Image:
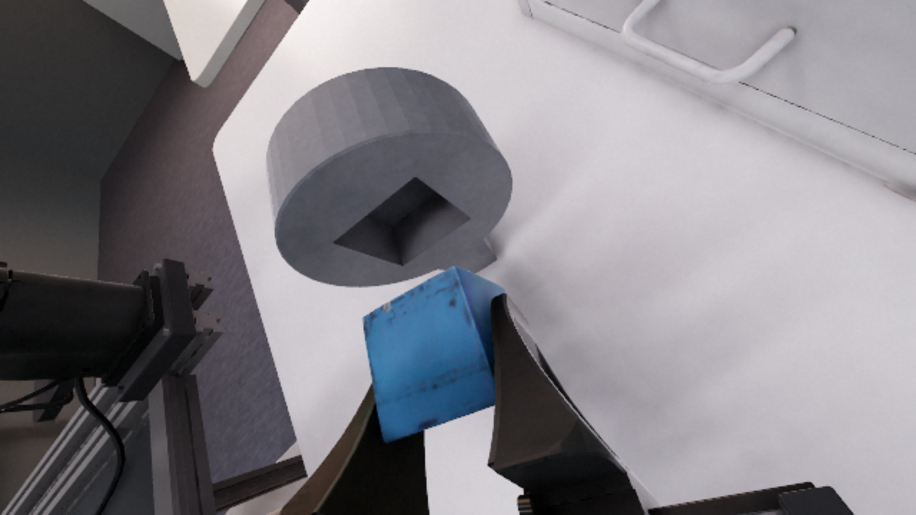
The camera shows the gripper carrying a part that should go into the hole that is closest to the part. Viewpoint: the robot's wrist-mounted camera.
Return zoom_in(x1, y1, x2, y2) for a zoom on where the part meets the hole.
zoom_in(250, 130, 630, 510)
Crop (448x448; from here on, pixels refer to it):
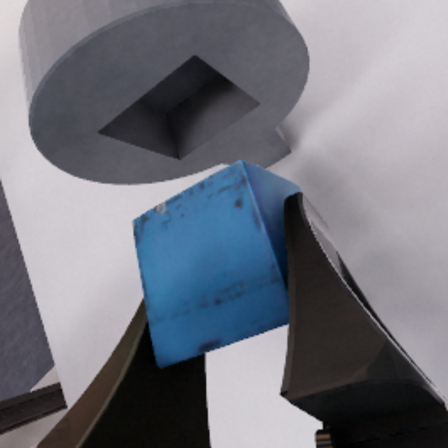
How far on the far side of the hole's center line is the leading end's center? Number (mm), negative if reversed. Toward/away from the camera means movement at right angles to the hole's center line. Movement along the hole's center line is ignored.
4.6
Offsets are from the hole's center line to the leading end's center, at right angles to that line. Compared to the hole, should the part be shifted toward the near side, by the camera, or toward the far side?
Toward the near side, 4.6 mm.
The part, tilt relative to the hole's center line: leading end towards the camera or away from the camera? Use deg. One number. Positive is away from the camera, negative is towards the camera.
0
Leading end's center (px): (221, 200)
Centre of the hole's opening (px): (185, 117)
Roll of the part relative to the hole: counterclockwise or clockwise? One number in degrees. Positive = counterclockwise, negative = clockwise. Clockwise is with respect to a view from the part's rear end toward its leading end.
0
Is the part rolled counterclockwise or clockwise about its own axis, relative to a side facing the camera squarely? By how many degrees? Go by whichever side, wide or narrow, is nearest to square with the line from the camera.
29° counterclockwise
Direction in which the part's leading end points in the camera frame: [-0.30, -0.85, 0.44]
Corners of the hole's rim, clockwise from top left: (96, 132), (194, 54), (261, 104), (179, 160)
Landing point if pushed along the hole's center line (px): (191, 121)
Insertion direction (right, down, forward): [-0.36, -0.82, 0.44]
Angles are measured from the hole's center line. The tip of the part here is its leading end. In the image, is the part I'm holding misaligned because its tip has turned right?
Yes
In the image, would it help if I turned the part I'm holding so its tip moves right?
No
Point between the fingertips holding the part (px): (239, 239)
